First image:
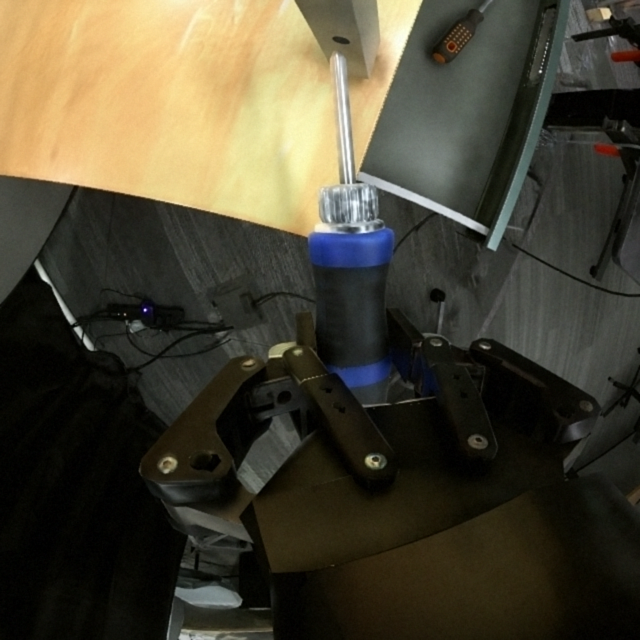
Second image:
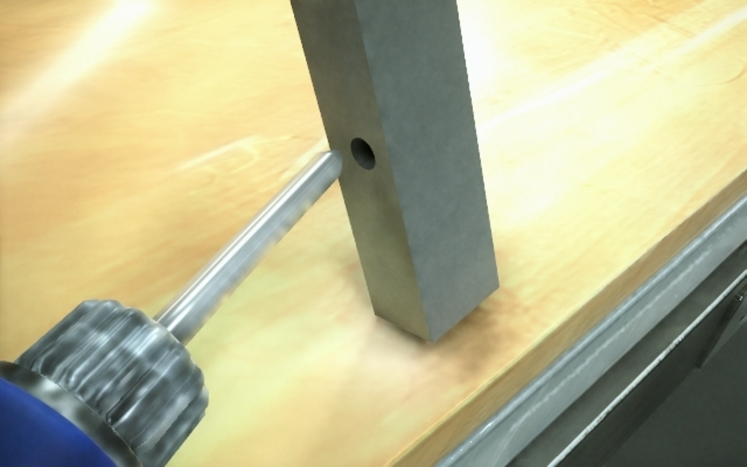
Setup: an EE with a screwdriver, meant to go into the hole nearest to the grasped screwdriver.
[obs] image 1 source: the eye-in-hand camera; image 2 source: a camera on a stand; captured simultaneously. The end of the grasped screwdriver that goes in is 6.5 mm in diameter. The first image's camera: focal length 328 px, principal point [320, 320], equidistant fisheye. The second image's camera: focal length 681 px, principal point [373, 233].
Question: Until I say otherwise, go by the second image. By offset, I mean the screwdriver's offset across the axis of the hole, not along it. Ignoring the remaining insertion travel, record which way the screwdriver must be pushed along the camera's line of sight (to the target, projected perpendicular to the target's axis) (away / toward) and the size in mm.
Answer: Away, 1.9 mm
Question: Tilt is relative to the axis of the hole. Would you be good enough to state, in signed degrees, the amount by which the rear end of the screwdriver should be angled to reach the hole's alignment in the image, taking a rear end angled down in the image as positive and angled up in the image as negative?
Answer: -11°
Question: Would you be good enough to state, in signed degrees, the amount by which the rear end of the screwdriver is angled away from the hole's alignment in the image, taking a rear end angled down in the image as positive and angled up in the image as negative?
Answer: +11°
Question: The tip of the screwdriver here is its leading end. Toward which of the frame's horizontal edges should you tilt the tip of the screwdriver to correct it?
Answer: Toward the bottom edge
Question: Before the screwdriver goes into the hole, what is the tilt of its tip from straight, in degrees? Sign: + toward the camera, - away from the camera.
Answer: -15°
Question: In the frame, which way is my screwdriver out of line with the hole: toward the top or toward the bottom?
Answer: top
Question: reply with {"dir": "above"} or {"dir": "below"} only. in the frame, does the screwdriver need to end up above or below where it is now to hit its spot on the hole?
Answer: {"dir": "below"}
